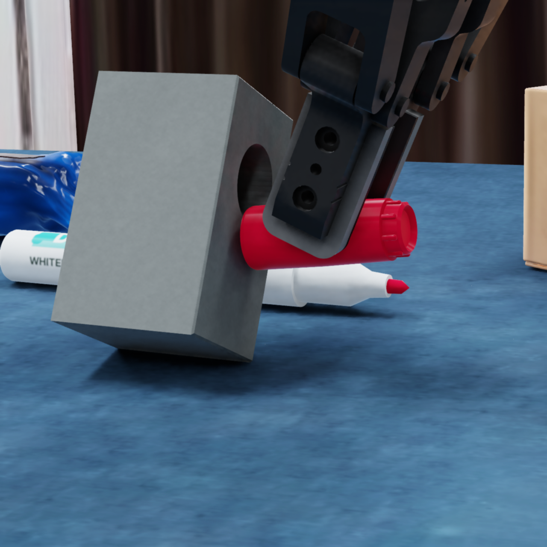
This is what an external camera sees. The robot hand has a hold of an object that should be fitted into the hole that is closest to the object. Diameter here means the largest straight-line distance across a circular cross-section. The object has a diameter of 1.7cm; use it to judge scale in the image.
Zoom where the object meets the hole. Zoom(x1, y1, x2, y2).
zoom(170, 80, 490, 400)
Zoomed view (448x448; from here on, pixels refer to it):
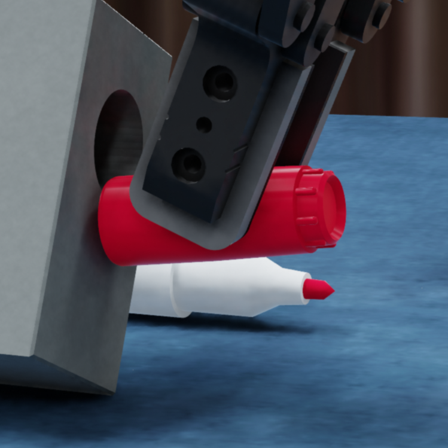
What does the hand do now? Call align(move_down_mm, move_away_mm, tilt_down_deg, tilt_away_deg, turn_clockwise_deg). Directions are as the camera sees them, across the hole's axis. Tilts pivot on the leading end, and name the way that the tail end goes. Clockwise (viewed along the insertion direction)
align(-14.4, 5.1, 7, 0, 0)
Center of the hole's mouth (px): (119, 145)
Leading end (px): (117, 221)
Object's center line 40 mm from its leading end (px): (315, 208)
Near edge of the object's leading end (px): (97, 220)
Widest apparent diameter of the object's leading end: 90 px
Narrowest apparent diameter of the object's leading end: 39 px
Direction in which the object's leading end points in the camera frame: [-0.91, 0.05, 0.42]
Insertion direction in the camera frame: [-0.90, -0.07, 0.42]
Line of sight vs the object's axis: 64.4°
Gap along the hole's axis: 3 mm
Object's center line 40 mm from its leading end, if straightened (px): (315, 236)
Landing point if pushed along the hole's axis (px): (102, 220)
